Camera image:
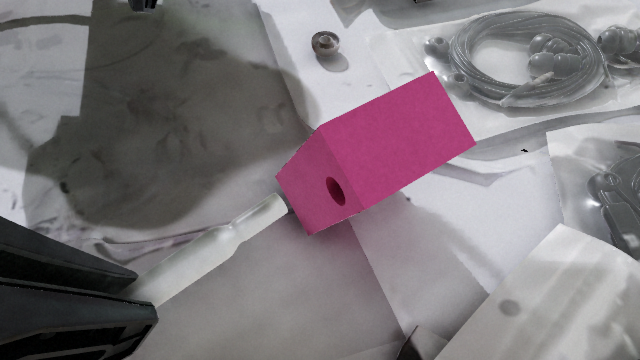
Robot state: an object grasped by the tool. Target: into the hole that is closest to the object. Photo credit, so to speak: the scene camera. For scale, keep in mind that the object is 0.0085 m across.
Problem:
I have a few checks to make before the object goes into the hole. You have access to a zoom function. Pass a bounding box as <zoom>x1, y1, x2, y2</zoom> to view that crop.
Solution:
<zoom>130, 70, 400, 340</zoom>
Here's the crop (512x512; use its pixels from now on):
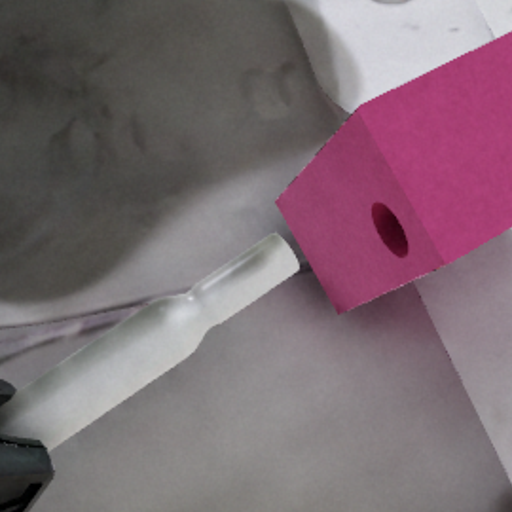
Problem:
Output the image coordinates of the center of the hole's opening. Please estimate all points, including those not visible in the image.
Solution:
x=389, y=230
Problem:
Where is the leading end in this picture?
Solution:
x=288, y=249
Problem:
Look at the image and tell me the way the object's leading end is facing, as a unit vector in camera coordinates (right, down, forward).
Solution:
[0.81, -0.55, 0.23]
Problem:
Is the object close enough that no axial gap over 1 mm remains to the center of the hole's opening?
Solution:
No
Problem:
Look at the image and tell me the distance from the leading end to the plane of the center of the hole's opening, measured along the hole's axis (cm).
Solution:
1.8
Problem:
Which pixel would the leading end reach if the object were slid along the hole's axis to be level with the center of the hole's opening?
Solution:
x=394, y=192
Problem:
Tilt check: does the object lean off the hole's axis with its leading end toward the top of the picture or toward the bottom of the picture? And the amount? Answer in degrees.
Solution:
5° up
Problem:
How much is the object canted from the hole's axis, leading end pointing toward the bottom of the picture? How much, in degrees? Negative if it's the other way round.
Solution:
-5
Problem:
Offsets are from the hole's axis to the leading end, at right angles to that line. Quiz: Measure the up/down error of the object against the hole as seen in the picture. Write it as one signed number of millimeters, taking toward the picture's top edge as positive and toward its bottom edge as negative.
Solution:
+4 mm
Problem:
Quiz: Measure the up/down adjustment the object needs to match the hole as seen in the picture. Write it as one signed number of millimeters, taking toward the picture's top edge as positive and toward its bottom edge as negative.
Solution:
-4 mm
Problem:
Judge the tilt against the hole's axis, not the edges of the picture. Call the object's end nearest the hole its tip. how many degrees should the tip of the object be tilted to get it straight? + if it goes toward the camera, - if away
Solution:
-9°
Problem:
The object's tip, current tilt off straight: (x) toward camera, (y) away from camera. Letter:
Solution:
x
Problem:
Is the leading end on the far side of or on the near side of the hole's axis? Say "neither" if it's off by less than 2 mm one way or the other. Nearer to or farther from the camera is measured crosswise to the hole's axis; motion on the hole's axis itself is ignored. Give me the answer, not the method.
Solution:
Near side
